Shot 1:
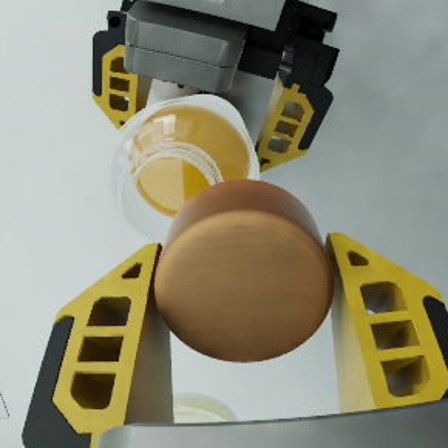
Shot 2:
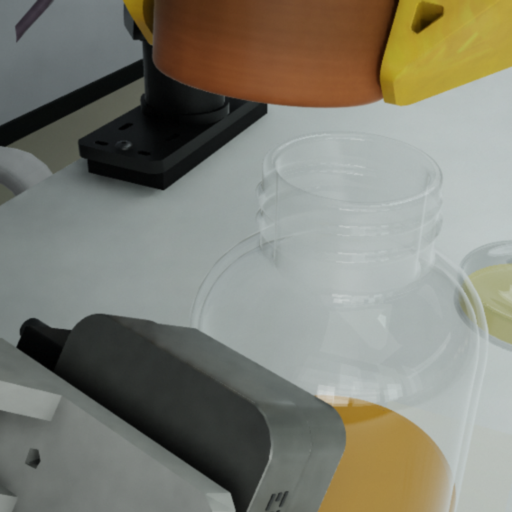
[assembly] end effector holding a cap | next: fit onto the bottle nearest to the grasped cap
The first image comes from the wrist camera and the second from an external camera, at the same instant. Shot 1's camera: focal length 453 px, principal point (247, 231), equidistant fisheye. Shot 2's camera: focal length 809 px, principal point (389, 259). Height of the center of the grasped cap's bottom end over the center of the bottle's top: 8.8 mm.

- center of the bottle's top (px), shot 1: (168, 202)
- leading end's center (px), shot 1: (243, 251)
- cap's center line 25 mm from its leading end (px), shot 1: (244, 294)
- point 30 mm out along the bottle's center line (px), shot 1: (153, 231)
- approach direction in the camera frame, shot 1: [-0.04, -0.31, 0.95]
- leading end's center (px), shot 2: (273, 77)
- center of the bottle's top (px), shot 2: (354, 164)
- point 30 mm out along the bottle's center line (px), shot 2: (366, 9)
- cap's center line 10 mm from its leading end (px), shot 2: (278, 29)
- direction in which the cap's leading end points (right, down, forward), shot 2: [-0.16, 0.90, 0.40]
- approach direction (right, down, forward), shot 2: [-0.10, 0.85, 0.51]
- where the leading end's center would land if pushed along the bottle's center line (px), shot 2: (272, 116)
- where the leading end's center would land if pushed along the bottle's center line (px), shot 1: (242, 241)

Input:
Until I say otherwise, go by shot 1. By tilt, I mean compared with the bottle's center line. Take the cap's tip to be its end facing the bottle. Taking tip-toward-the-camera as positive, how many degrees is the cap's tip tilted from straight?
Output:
8 degrees

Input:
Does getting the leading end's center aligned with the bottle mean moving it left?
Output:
yes

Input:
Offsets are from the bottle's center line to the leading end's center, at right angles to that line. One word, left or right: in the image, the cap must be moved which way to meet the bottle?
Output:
left

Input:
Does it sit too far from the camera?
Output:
Yes.

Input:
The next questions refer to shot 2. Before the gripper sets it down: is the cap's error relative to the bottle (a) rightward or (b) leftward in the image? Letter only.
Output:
b

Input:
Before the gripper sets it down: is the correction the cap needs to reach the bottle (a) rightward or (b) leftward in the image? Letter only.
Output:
a
